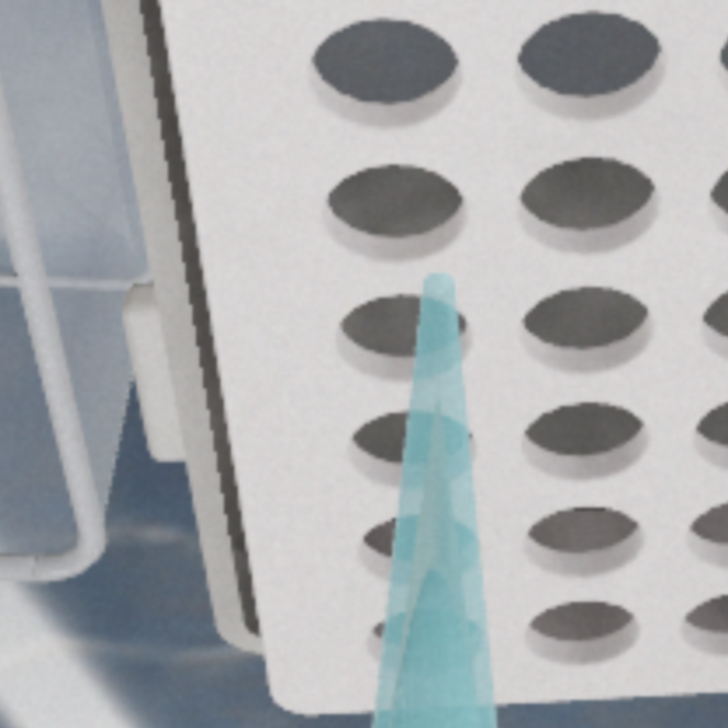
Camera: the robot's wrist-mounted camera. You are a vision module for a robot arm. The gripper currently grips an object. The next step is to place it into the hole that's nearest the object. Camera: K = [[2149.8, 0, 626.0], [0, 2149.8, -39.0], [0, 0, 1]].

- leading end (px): (438, 282)
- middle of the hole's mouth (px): (395, 216)
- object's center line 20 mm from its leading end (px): (436, 620)
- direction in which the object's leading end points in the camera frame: [-0.06, -0.64, 0.76]
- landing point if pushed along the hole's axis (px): (438, 189)
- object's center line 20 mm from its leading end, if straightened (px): (442, 622)
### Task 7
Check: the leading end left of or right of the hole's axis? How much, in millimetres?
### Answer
right, 2.3 mm
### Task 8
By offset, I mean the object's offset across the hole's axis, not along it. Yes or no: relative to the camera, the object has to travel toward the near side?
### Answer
No
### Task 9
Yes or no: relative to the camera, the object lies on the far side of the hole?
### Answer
No
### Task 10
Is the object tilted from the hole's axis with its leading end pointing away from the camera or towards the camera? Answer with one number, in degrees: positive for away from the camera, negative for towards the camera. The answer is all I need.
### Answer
0
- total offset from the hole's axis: 3.1 mm
